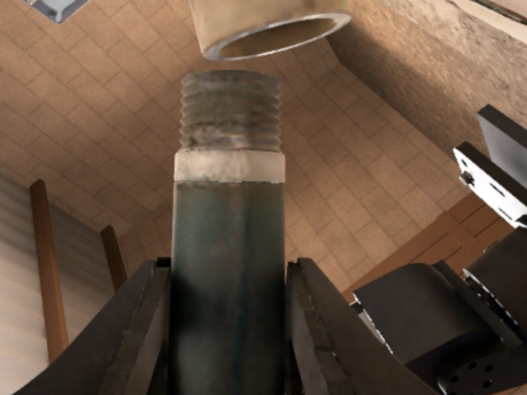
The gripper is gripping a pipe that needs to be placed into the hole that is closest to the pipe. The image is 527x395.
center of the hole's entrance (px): (277, 39)
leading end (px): (231, 81)
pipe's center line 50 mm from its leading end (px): (226, 349)
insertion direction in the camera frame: [-0.24, -0.97, 0.08]
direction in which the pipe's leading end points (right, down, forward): [0.02, -0.99, 0.17]
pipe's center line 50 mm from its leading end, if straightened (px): (294, 333)
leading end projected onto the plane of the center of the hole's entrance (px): (226, 62)
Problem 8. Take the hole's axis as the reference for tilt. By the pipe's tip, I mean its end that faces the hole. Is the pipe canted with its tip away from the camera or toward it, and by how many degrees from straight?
Tip away from the camera, 5.9°
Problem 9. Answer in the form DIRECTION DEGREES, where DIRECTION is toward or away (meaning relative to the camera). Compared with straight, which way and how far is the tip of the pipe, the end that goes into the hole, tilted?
away 5.9
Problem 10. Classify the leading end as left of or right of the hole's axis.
left
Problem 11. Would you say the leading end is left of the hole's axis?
yes
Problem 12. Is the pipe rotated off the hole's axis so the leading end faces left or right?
right
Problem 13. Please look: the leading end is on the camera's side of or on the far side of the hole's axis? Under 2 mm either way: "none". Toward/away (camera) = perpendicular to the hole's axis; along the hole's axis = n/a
far side
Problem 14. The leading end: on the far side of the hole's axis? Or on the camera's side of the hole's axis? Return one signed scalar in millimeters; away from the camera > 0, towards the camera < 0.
+10.4
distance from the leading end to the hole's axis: 14.6 mm
